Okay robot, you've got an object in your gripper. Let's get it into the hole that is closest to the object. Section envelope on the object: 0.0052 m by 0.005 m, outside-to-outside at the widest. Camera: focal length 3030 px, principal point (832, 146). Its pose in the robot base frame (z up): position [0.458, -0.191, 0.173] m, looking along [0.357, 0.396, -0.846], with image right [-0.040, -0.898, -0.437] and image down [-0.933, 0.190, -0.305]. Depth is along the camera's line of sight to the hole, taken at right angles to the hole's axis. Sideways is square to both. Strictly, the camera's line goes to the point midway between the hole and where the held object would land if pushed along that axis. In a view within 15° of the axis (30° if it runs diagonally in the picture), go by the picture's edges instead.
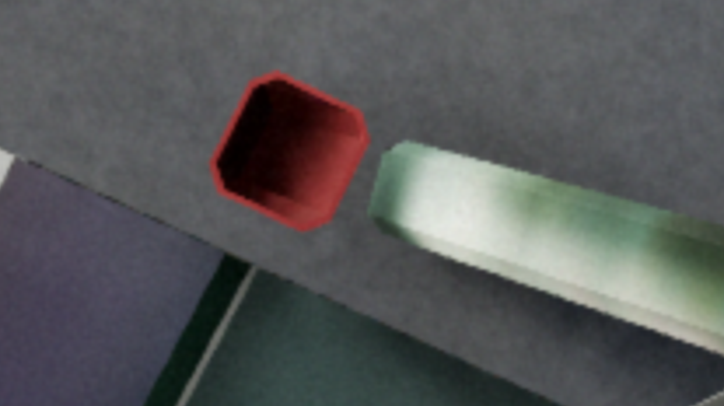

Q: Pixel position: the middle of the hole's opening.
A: (290, 151)

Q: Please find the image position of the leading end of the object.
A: (420, 193)

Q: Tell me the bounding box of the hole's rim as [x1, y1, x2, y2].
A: [219, 80, 359, 222]

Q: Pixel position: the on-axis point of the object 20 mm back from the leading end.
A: (565, 238)

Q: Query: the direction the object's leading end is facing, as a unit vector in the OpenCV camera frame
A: [-0.46, -0.09, 0.88]

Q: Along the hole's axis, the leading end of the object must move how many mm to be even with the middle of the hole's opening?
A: 7.8 mm

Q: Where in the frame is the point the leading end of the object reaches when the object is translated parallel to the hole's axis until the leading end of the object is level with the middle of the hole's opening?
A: (374, 176)

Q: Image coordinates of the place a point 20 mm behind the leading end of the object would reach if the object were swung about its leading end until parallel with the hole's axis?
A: (560, 246)

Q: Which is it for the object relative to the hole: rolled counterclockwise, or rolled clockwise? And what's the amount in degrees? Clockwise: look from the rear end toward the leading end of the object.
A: 11 deg counterclockwise

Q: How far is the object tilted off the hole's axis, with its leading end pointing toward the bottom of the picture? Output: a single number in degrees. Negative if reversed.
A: +1

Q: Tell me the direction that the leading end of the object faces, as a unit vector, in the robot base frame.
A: [0.42, 0.75, -0.52]

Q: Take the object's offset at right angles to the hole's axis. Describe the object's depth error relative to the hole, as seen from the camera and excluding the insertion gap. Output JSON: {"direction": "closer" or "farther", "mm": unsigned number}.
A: {"direction": "farther", "mm": 5.0}

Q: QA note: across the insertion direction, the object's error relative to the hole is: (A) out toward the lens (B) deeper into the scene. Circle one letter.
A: B

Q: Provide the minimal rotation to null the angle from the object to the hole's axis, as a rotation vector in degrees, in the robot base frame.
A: [0, -1, -1]
